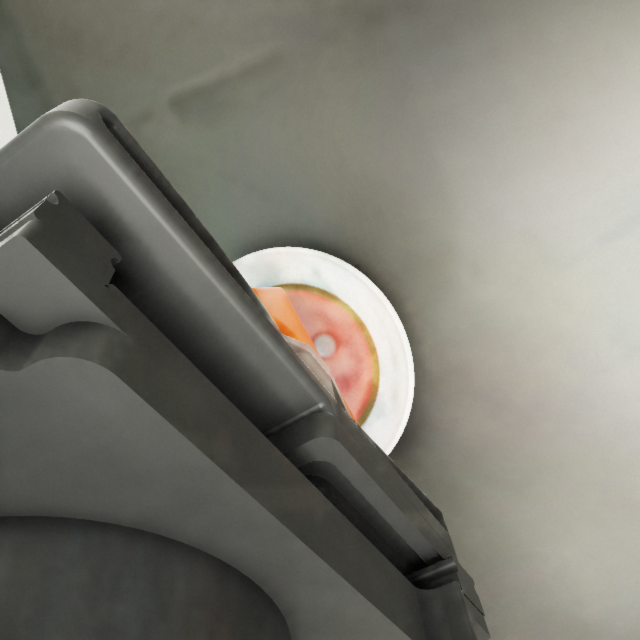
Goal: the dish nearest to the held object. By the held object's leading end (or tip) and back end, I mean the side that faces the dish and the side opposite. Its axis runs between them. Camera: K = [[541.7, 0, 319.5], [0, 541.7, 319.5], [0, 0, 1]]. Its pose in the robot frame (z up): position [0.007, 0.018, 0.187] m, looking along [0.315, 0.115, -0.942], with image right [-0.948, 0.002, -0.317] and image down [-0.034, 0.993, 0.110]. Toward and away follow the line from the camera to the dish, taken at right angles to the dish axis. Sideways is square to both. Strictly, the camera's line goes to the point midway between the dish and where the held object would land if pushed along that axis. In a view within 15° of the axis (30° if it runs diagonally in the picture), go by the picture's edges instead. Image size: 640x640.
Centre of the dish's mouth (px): (287, 373)
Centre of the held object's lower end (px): (289, 383)
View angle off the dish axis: 25 degrees
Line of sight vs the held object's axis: 20 degrees
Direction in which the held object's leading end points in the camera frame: [0.23, -0.07, 0.97]
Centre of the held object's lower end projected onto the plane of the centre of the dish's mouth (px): (292, 382)
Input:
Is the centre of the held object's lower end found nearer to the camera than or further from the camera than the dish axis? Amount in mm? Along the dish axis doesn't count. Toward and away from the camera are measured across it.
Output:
0 mm
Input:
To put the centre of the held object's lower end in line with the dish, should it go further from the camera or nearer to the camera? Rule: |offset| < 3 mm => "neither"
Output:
neither
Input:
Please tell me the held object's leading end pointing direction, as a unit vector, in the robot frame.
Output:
[0.09, 0.04, -1.00]
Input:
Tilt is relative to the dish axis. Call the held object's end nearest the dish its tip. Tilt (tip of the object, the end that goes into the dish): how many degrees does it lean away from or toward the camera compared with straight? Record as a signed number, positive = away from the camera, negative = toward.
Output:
6°
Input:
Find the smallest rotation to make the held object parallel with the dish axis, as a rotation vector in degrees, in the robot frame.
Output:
[-2, 5, 0]
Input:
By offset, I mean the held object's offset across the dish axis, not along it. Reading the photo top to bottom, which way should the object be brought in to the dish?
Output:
Toward the top
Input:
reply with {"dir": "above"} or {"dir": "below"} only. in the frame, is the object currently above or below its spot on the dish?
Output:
{"dir": "below"}
